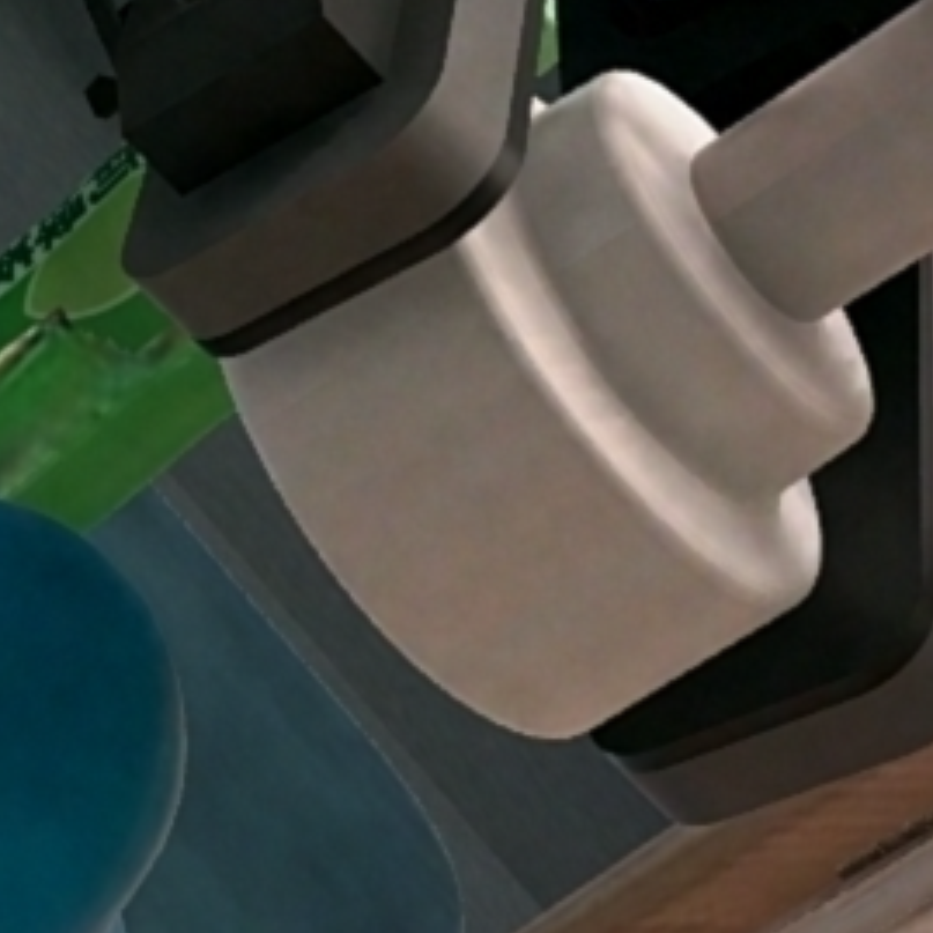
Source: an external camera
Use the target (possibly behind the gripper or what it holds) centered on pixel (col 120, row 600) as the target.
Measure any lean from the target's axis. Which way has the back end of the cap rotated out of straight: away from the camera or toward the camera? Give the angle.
Toward the camera, 6.5°
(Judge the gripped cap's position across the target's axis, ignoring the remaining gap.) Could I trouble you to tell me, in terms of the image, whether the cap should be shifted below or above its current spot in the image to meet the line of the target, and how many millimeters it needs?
Above, 4 mm
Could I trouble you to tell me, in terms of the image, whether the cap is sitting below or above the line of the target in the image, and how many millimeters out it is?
Below, 4 mm
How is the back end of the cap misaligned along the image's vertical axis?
Tilted down
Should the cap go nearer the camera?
Yes
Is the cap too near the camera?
No
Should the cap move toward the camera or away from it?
toward
